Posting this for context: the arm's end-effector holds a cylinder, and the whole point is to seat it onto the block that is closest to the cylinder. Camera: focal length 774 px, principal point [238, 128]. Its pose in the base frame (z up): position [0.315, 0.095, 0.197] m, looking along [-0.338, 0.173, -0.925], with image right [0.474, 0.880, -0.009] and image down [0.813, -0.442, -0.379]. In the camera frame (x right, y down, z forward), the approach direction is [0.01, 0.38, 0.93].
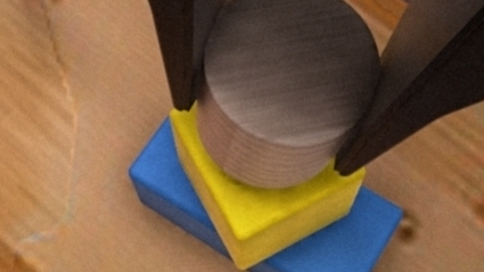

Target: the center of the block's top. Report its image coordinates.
[266, 140]
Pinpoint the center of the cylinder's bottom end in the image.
[269, 116]
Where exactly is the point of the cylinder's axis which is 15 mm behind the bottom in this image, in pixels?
[280, 90]
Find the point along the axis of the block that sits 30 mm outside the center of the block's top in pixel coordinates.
[270, 78]
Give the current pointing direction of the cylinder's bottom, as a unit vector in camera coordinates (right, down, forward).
[-0.10, 0.32, 0.94]
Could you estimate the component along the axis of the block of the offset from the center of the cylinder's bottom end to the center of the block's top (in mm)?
6.4
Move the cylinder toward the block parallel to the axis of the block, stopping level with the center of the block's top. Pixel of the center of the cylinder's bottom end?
[269, 128]
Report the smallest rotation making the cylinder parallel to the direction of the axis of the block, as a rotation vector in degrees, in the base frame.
[4, -6, 0]
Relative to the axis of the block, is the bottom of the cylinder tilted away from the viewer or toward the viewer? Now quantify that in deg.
3° away
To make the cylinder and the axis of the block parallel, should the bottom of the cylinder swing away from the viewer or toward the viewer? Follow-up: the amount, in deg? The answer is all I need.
3° toward
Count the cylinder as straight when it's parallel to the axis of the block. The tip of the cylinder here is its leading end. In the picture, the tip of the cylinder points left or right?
left
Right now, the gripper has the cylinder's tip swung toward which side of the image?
Left
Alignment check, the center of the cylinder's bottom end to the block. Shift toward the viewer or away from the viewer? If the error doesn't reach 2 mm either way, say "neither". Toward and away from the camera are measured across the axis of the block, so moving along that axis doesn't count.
toward
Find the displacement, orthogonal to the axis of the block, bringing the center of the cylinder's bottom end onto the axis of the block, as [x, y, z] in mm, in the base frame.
[2.1, -1.9, 0.0]
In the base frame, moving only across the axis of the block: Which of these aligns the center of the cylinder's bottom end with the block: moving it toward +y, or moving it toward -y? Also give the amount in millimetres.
1.9 mm -y
